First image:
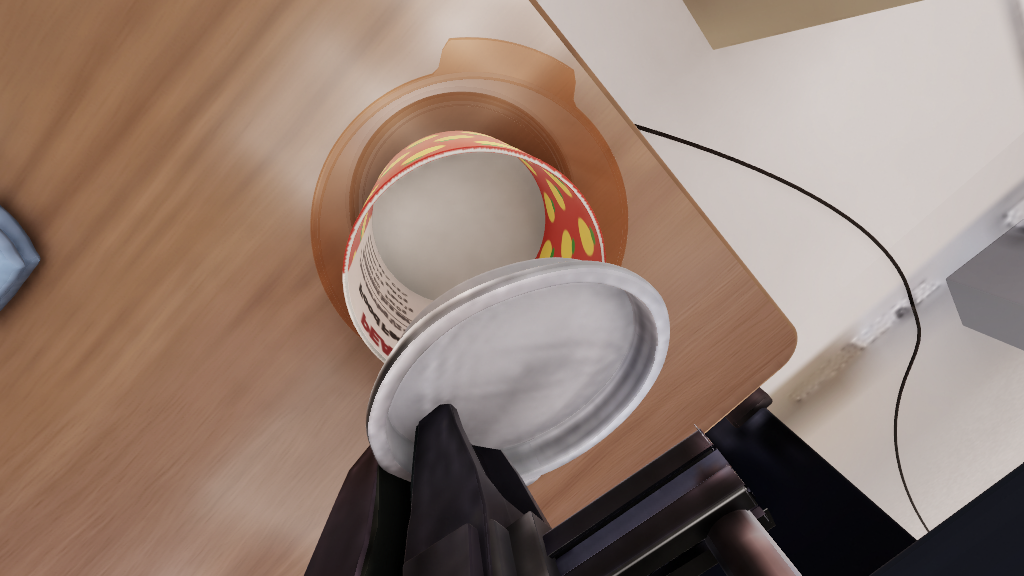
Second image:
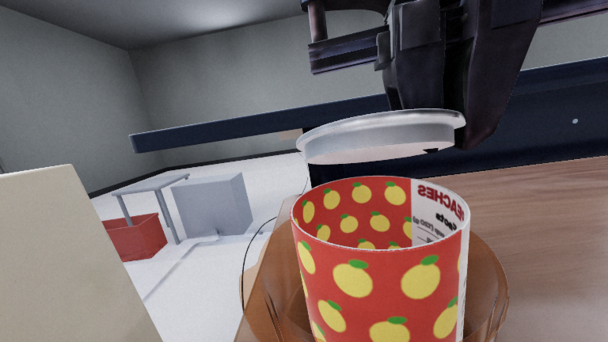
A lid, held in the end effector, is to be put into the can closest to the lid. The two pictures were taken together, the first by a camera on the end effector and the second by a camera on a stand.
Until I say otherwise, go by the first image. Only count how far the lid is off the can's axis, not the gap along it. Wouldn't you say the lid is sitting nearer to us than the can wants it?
No
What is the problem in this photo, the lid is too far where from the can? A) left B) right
B
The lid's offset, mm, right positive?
1.2 mm
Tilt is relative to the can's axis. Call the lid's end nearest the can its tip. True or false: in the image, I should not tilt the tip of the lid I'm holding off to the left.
True
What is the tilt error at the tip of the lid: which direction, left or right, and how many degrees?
Left, 5.7°
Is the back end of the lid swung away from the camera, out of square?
Yes
